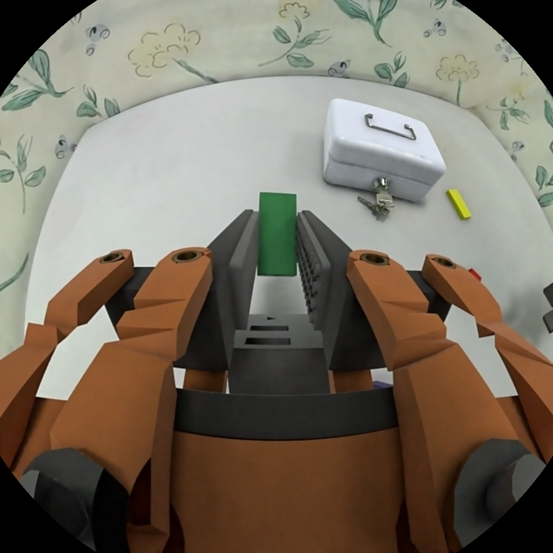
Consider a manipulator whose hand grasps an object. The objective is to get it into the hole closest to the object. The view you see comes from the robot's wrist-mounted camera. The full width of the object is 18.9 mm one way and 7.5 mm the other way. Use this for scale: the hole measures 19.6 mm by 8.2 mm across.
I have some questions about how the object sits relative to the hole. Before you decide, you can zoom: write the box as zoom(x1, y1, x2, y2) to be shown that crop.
zoom(160, 140, 410, 390)
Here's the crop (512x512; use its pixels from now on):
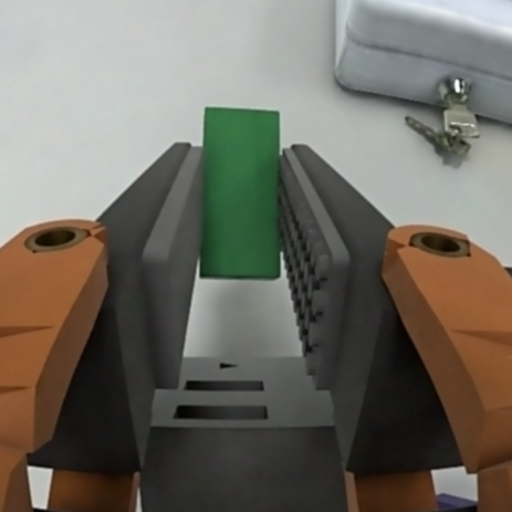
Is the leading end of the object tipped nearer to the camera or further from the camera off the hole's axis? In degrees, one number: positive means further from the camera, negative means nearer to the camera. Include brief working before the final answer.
If it were straight, the object would be seen about 84° from end-on
It's seen about 96° from end-on
Its back end leans 96 - 84 = 12° further from the camera, so its leading end points nearer to the camera
Answer: -12
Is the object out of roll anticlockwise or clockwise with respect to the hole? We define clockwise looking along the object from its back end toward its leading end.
Anticlockwise
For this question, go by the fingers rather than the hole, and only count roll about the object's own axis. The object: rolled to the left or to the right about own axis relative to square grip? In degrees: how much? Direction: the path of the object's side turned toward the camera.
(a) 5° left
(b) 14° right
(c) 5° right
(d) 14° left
c
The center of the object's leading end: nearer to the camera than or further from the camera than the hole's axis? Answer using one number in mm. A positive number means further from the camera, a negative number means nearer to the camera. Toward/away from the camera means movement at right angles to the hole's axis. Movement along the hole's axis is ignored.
-0.1
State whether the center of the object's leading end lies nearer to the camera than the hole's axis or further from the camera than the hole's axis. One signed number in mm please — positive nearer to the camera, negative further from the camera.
+0.1
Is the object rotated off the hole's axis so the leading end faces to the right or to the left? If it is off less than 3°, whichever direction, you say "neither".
neither
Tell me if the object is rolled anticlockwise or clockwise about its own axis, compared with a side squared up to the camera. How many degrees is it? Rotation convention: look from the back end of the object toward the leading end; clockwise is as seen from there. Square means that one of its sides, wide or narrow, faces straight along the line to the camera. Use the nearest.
Anticlockwise, 6°
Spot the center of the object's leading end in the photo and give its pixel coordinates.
(239, 278)
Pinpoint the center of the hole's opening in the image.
(224, 385)
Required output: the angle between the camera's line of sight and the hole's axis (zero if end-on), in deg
71°
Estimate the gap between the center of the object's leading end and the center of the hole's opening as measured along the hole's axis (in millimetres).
26.6 mm
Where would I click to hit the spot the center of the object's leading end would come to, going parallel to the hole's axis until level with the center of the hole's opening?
(239, 385)
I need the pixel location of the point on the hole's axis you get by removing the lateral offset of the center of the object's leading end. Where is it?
(223, 278)
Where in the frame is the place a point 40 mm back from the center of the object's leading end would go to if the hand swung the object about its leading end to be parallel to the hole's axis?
(238, 112)
